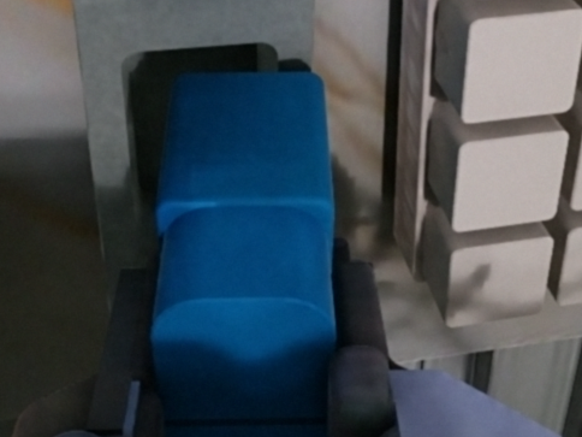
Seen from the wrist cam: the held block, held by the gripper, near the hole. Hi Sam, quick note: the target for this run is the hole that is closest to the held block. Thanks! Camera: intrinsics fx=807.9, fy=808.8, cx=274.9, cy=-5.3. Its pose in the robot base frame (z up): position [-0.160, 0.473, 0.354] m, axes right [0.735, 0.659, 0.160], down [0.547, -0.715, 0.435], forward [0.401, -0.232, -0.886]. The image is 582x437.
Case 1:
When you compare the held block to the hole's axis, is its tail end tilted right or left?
left
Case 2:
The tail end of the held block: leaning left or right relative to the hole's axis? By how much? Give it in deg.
left, 9 degrees
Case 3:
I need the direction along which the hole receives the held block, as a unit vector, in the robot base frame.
[0.00, 0.00, -1.00]
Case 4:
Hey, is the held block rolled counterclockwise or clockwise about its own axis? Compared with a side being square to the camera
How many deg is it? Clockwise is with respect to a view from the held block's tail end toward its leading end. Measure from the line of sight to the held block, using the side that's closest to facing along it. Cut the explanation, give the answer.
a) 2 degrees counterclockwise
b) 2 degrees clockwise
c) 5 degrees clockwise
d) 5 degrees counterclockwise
a
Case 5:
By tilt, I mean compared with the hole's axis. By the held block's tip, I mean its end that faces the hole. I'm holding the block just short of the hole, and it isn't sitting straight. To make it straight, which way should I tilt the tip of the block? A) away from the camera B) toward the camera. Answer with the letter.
A
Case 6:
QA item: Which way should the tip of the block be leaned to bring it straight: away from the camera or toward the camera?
The tip should be leaned 3° away from the camera.
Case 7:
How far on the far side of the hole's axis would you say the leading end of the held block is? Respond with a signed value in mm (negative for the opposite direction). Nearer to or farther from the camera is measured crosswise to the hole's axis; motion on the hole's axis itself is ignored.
2.7
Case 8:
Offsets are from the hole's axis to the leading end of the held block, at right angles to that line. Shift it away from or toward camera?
Toward
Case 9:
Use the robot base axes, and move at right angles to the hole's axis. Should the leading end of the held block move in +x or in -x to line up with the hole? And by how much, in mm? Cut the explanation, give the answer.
-x, 8.5 mm
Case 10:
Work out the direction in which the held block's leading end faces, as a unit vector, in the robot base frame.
[0.06, 0.15, -0.99]
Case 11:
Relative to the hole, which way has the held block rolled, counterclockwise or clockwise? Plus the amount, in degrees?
counterclockwise, 1 degree
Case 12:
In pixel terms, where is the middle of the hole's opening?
(205,170)
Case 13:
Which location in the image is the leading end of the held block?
(250,185)
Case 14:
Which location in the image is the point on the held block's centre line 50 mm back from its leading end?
(247,386)
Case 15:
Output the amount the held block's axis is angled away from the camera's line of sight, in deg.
43 degrees
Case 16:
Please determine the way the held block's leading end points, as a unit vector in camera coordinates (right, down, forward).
[-0.01, -0.50, 0.86]
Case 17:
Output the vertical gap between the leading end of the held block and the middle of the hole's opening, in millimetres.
5.2 mm
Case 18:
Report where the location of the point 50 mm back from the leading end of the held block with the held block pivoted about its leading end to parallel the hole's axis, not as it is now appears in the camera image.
(288,370)
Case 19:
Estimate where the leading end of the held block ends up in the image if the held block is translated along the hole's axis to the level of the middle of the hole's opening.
(247,171)
